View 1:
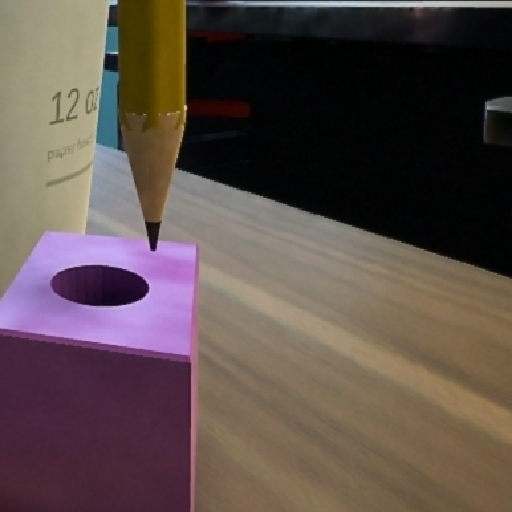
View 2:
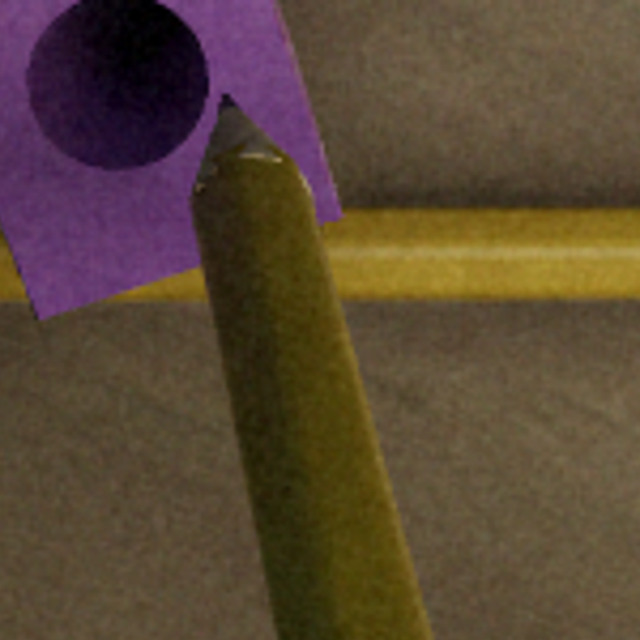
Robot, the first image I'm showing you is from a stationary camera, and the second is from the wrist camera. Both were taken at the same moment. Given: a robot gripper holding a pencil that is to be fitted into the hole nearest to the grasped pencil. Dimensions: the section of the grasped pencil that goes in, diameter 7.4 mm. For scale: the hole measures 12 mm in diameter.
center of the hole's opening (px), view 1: (98, 284)
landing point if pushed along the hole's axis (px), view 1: (153, 295)
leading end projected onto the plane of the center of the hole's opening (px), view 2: (219, 68)
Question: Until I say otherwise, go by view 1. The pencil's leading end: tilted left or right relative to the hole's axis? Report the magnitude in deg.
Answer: 0 degrees
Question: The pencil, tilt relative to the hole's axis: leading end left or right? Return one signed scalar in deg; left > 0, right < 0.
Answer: 0
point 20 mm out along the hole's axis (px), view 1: (96, 128)
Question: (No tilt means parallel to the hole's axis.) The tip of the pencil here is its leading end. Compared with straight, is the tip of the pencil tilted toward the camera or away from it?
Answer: The tip is tilted 4° away from the camera.
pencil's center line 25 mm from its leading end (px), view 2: (266, 267)
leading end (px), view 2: (225, 97)
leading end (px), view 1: (153, 250)
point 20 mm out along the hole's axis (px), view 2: (132, 192)
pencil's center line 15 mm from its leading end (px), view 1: (151, 128)
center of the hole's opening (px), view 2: (118, 83)
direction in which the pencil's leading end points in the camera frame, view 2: [-0.10, -0.57, 0.82]
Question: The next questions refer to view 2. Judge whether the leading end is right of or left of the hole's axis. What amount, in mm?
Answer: 6.7 mm right
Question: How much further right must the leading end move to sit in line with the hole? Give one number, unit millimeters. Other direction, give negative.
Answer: -6.7
